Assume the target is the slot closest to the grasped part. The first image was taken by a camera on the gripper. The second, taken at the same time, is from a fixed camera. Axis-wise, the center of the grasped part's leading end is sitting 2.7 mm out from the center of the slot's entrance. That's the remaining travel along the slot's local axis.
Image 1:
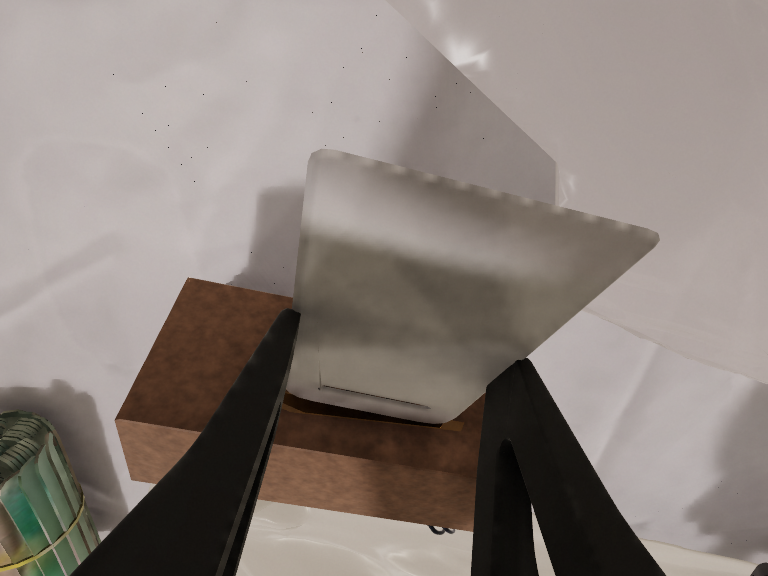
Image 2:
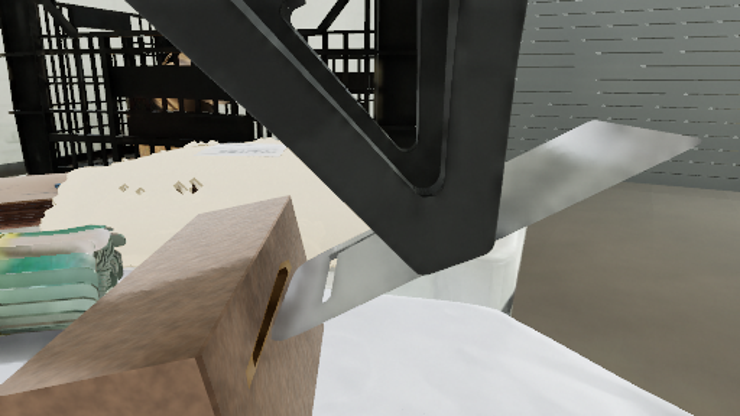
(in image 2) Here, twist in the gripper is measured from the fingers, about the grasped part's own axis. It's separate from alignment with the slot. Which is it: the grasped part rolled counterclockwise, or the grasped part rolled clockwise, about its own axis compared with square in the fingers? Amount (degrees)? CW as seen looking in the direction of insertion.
clockwise, 1 degree
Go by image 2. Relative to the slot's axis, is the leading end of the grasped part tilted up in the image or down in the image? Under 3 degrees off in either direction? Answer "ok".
down
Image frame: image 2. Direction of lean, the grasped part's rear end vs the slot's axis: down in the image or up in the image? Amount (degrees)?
up, 14 degrees
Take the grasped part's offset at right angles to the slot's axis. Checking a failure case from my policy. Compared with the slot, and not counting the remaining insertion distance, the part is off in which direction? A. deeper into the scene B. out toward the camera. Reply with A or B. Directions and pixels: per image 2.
B
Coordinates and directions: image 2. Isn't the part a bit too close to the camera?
Yes
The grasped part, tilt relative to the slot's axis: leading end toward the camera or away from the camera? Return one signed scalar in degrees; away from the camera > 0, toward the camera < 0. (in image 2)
7
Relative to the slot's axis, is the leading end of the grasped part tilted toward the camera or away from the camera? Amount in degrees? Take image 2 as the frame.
away, 7 degrees
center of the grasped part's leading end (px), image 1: (365, 411)
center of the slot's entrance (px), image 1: (358, 413)
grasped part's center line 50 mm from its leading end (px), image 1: (415, 329)
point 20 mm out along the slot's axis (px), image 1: (373, 368)
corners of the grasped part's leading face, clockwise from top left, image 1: (298, 396), (430, 422), (430, 425), (297, 399)
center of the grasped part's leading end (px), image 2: (281, 300)
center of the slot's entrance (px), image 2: (272, 302)
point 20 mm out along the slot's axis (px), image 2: (356, 285)
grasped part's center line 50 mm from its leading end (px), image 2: (480, 204)
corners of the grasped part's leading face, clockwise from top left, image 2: (292, 270), (294, 272), (267, 340), (265, 337)
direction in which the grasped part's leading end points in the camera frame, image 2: [-0.89, 0.44, 0.11]
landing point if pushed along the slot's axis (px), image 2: (270, 302)
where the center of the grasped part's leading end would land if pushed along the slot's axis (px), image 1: (363, 416)
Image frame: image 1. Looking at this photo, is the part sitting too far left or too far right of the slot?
It's sitting too far right.
